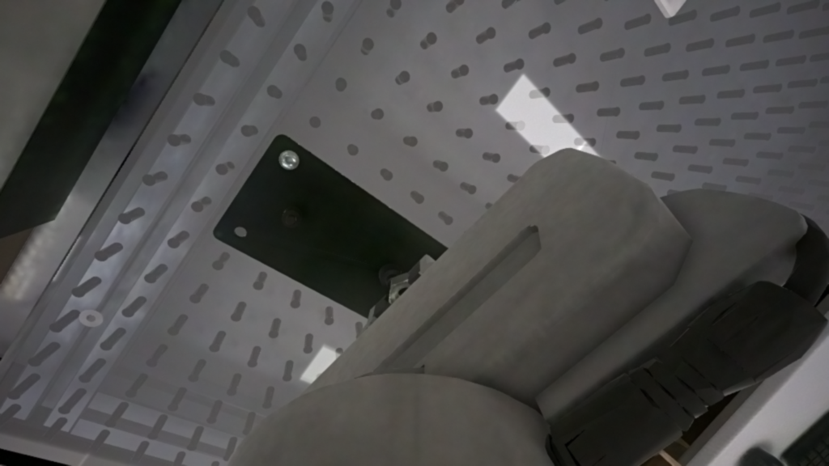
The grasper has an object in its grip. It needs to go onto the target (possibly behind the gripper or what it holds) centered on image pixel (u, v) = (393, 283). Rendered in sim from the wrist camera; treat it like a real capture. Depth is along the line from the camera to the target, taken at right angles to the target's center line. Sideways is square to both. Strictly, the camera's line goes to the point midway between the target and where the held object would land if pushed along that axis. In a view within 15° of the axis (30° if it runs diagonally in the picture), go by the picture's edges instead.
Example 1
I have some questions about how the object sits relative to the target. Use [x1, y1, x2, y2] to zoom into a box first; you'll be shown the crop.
[370, 240, 470, 340]
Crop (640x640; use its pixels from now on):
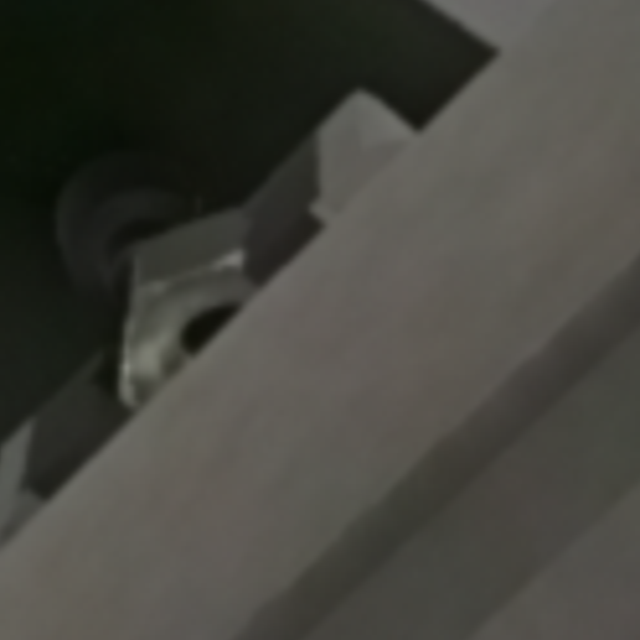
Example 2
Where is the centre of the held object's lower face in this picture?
(232, 307)
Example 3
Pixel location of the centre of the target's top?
(152, 280)
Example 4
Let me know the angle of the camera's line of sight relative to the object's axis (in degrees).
27 degrees
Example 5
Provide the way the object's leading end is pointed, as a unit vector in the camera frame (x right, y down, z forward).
[-0.03, -0.31, 0.95]
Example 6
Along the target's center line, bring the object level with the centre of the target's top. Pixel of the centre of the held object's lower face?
(211, 261)
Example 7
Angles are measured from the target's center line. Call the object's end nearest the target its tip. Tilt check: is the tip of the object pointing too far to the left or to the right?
right
